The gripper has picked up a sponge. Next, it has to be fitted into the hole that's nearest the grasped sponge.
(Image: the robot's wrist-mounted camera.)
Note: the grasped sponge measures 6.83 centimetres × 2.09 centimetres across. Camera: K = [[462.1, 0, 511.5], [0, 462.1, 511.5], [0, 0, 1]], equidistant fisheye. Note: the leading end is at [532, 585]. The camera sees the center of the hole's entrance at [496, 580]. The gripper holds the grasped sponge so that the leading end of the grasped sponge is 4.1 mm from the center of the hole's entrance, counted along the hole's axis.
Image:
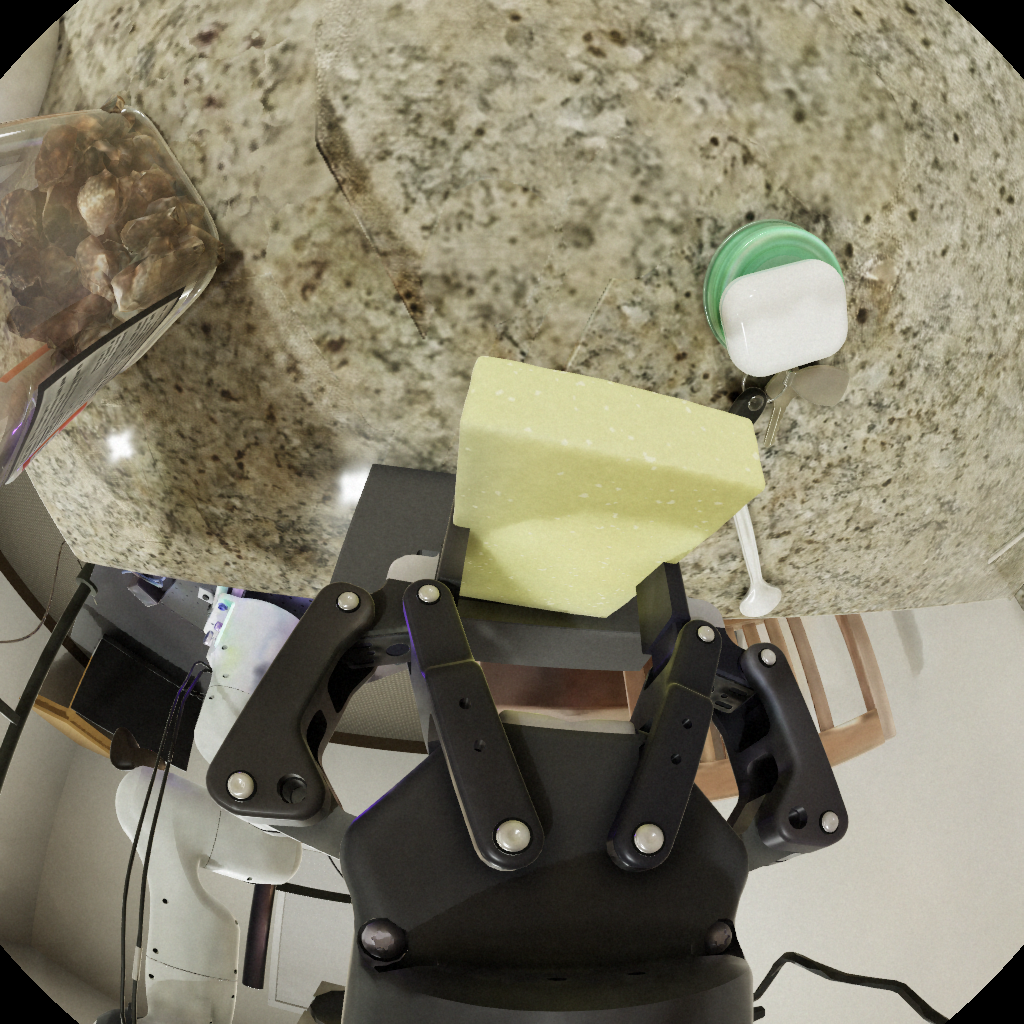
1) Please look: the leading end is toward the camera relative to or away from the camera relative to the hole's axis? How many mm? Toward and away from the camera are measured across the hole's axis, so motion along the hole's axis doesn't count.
Toward, 1 mm
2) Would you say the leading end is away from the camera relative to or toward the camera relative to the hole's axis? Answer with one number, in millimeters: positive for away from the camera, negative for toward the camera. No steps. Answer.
-1
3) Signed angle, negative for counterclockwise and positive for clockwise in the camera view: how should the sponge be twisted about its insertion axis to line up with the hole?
-4°
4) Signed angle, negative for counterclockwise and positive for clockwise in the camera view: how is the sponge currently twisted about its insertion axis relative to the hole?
4°
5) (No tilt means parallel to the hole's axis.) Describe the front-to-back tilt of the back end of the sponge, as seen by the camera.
Leaning toward the camera
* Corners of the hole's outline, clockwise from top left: [417, 548], [575, 567], [580, 611], [409, 593]
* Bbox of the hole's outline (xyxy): [409, 548, 580, 611]
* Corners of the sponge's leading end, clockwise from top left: [457, 549], [608, 575], [606, 619], [448, 594]
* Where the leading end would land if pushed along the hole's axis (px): [530, 591]
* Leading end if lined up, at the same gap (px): [498, 574]
